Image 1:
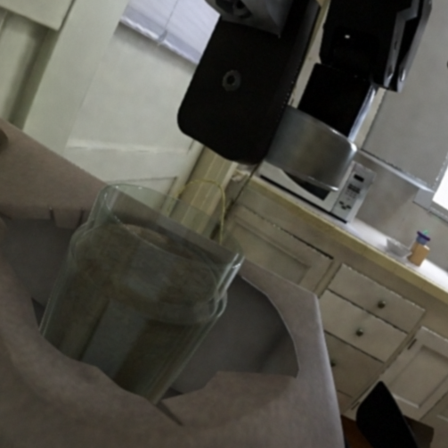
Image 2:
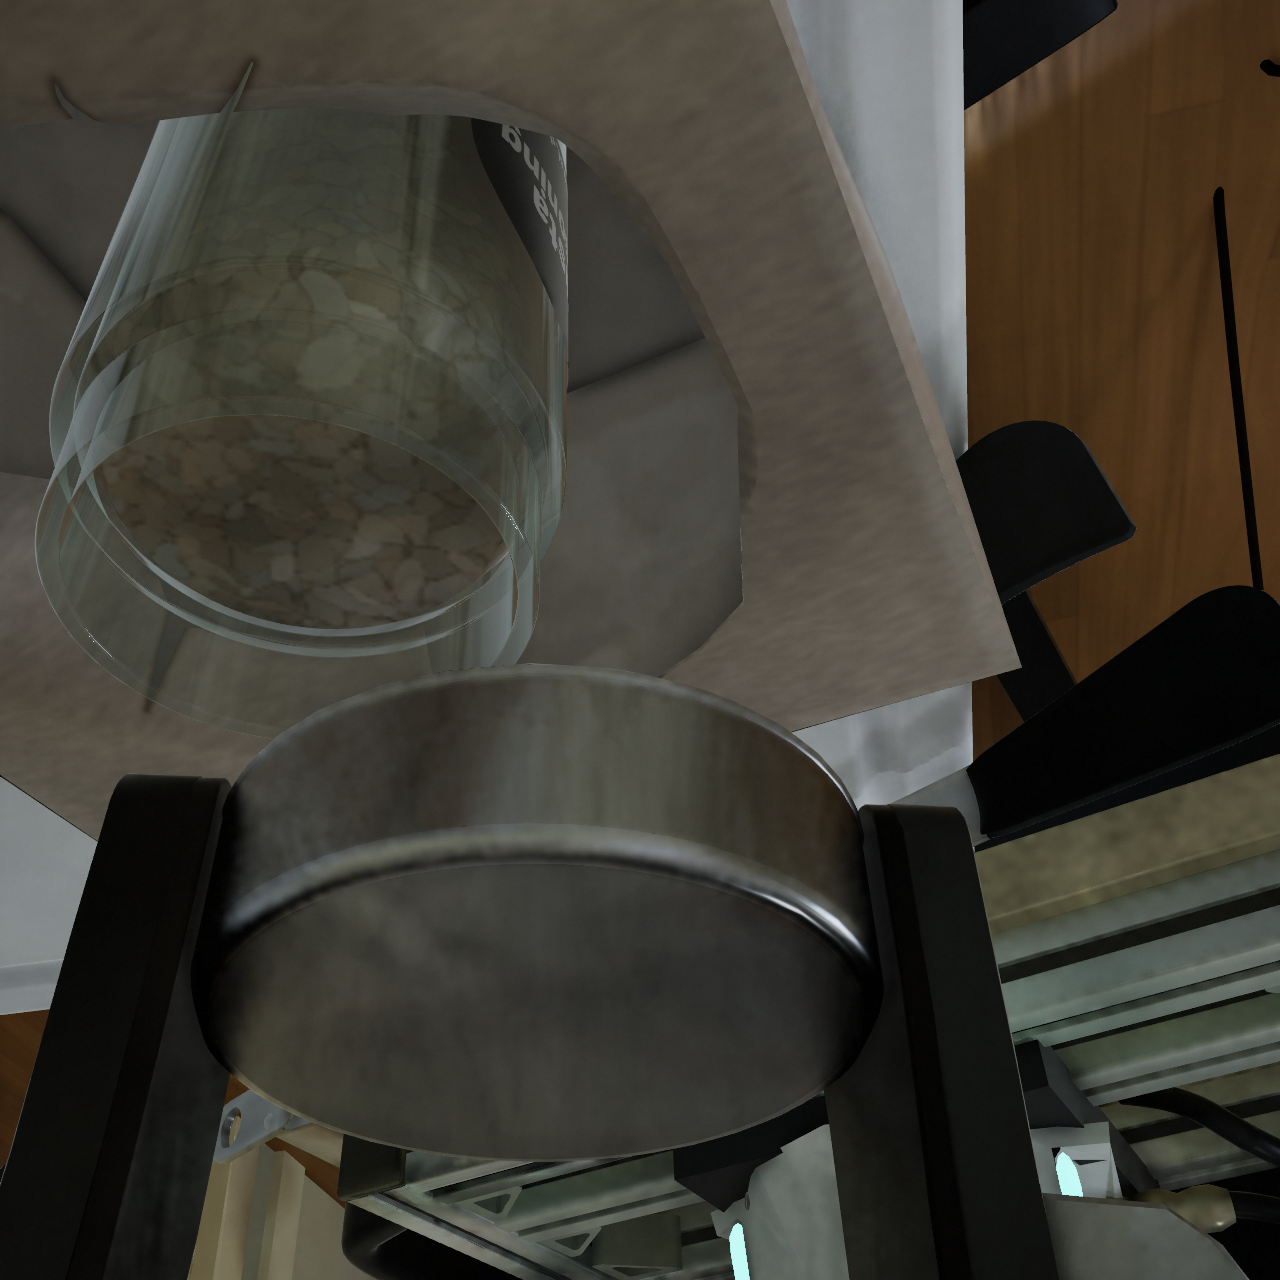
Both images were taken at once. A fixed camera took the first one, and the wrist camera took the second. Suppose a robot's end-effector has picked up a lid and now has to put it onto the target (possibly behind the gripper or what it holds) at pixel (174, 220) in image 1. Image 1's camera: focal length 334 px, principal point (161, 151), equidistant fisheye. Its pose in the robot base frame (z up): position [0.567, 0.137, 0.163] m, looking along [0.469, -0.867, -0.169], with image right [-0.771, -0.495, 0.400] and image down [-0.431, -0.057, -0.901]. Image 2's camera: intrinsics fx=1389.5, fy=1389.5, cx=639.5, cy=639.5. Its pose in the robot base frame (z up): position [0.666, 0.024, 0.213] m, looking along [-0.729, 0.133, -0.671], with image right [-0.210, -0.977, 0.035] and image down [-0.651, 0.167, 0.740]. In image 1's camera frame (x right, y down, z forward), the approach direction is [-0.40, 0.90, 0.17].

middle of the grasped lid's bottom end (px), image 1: (264, 154)
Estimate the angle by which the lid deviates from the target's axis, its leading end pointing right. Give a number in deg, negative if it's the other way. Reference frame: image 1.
0
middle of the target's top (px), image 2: (293, 594)
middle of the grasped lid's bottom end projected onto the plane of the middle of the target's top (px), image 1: (227, 227)
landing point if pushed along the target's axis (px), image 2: (547, 626)
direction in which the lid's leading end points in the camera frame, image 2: [-0.02, -0.75, 0.66]
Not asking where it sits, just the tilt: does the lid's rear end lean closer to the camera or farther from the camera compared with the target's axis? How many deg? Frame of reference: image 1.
closer, 1°
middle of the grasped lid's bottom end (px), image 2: (544, 865)
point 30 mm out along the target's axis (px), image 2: (232, 928)
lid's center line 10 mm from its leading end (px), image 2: (541, 995)
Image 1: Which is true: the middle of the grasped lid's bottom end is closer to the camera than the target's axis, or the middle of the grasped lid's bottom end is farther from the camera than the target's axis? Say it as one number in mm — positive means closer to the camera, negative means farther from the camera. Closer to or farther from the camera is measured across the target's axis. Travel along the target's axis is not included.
-15.3
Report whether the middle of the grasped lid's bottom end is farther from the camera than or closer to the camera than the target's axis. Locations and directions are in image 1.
farther
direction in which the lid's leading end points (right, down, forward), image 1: [-0.40, 0.90, 0.19]
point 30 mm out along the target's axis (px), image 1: (227, 106)
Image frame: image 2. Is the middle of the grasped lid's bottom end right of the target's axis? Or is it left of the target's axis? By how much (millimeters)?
right, 20.3 mm
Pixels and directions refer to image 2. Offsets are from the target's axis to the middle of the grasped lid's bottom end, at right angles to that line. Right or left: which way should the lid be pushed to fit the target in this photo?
It should be pushed to the left.
